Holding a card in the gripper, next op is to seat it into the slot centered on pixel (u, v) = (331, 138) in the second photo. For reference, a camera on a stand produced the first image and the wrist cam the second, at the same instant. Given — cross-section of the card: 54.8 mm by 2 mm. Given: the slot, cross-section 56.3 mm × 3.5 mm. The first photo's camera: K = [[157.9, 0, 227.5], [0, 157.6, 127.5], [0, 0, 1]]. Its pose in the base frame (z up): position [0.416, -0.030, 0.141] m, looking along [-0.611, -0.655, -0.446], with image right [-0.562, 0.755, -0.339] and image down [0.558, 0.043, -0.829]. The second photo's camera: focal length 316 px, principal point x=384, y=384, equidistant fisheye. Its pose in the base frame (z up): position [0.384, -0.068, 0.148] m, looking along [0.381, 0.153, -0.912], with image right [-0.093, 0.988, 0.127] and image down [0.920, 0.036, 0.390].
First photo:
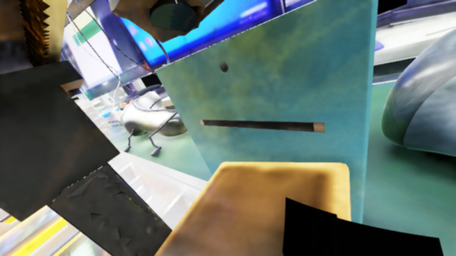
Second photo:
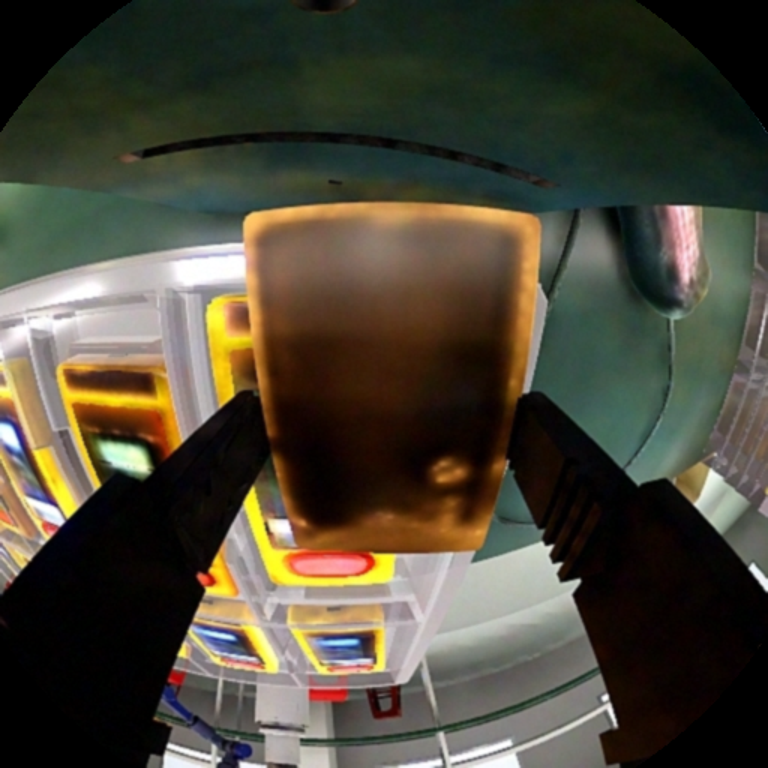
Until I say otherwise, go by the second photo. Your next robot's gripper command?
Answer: Swing the card's tail end 6° left, pivoting on its leading end. Twist it 9° clockwise, as seen from its tail end. Shift the card 9.7 mm left and 17.2 mm toward the camera. Then push it straight in.
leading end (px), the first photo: x=269, y=163
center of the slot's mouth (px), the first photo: x=244, y=124
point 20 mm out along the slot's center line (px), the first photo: x=216, y=153
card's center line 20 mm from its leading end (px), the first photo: x=251, y=204
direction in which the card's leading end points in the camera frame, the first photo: [0.49, -0.56, 0.67]
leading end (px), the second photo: x=392, y=202
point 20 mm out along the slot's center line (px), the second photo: x=316, y=291
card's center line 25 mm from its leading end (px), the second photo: x=391, y=338
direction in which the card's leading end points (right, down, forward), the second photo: [0.00, -0.92, -0.39]
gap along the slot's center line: 4.9 mm
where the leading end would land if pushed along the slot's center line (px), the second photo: x=395, y=177
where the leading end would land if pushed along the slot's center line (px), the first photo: x=274, y=156
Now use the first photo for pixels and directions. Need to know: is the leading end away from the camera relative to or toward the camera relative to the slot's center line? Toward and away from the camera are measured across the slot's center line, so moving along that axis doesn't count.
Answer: away
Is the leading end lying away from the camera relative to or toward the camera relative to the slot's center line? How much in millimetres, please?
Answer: away, 5.5 mm
